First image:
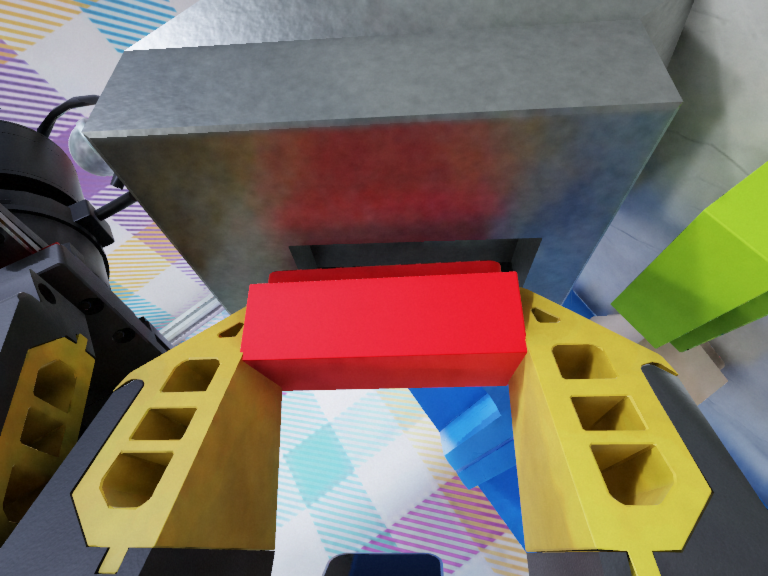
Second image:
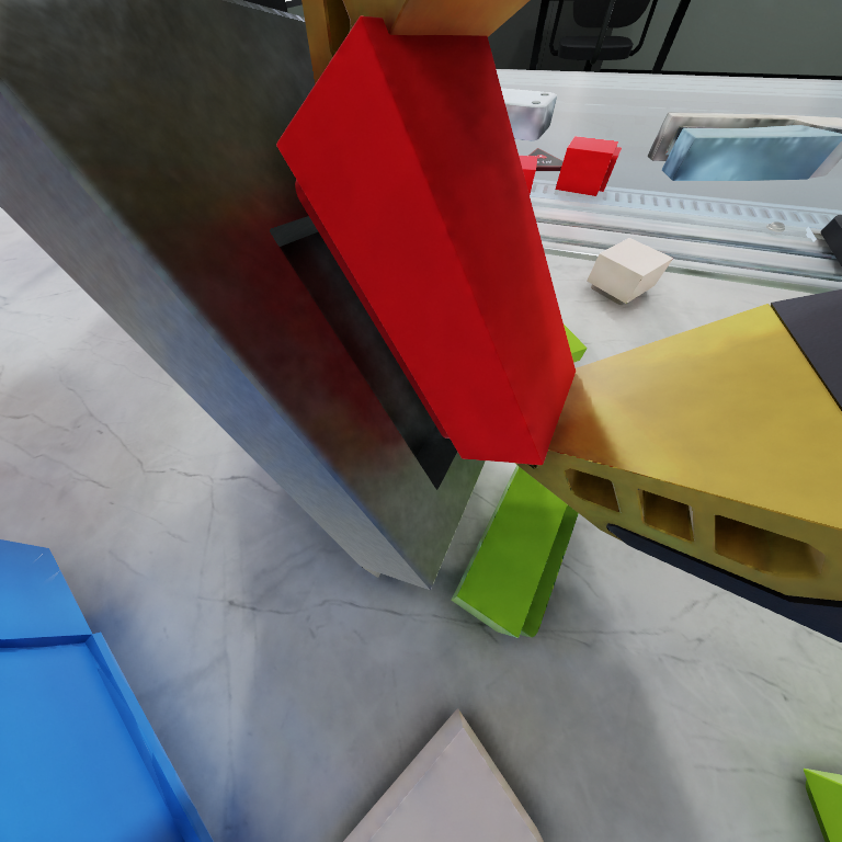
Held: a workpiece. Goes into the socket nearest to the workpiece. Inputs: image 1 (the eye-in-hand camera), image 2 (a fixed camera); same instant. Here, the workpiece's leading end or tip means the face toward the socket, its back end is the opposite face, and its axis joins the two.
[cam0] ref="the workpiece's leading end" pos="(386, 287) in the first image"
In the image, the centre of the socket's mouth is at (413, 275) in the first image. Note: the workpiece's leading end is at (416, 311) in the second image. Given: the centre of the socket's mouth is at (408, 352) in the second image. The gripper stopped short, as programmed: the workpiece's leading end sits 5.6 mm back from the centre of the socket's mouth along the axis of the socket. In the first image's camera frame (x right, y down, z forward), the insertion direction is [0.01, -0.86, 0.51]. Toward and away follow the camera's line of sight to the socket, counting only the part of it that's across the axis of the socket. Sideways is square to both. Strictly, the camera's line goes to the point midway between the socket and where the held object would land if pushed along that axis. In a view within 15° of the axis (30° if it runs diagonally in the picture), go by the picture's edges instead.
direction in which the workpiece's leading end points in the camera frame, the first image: [0.00, -0.90, 0.43]
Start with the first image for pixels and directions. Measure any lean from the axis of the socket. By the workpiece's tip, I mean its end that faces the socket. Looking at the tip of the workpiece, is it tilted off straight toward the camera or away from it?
Toward
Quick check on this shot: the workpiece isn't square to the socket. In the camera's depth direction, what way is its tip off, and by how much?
Toward the camera, 5°
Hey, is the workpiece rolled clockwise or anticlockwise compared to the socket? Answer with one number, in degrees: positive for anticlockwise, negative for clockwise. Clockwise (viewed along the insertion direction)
2
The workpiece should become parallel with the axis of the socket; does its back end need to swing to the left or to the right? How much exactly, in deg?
0 degrees
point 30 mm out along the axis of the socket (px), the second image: (531, 316)
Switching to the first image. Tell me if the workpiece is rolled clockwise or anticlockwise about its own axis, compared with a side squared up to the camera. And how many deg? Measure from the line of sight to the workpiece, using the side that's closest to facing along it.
anticlockwise, 6 degrees
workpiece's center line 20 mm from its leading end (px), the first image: (386, 359)
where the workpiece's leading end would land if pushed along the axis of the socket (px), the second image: (398, 318)
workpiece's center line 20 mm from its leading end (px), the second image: (496, 282)
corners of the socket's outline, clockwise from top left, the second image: (268, 229), (374, 194), (477, 413), (437, 490)
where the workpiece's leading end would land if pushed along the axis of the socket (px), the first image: (386, 270)
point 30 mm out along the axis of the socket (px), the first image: (416, 377)
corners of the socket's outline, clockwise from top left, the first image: (287, 245), (542, 237), (517, 300), (313, 305)
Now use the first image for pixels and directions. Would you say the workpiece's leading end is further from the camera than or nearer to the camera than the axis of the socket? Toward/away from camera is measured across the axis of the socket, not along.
nearer
